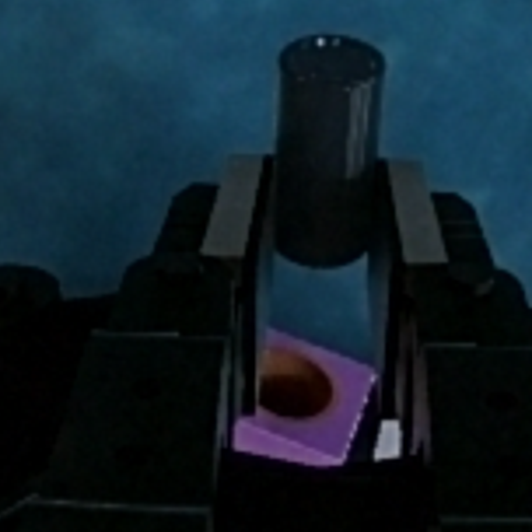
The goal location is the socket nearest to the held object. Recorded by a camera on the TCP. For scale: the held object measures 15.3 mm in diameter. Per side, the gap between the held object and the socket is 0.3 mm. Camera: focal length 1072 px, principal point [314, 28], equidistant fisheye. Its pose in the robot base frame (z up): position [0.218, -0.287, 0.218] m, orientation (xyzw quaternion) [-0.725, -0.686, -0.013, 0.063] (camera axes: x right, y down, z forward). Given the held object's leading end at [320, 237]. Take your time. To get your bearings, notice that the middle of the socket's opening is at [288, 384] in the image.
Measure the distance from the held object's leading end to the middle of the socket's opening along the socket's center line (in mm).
35

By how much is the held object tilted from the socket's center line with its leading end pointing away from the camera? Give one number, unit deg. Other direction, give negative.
3

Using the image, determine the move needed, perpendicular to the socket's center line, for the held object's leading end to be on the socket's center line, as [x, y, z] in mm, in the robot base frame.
[-0.4, 3.3, -2.2]

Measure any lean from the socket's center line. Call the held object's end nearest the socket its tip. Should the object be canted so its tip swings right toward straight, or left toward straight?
Left

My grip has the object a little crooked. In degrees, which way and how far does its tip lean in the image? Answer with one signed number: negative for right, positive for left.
-11°

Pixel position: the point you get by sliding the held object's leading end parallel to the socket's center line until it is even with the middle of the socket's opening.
[270, 391]

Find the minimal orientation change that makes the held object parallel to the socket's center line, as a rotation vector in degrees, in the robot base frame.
[-6, 0, -10]

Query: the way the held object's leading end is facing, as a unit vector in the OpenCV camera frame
[-0.05, 0.89, 0.45]

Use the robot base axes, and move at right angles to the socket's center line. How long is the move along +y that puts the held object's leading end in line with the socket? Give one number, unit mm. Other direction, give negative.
3

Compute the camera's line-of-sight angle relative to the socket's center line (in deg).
46

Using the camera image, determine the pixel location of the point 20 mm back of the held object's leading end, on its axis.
[327, 128]

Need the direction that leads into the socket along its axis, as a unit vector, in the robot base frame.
[0.82, -0.24, -0.51]

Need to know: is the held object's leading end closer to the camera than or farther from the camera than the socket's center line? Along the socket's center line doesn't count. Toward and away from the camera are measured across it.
Closer

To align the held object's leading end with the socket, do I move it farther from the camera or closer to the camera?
Farther

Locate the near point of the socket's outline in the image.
[278, 415]

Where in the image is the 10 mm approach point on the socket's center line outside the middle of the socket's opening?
[302, 344]
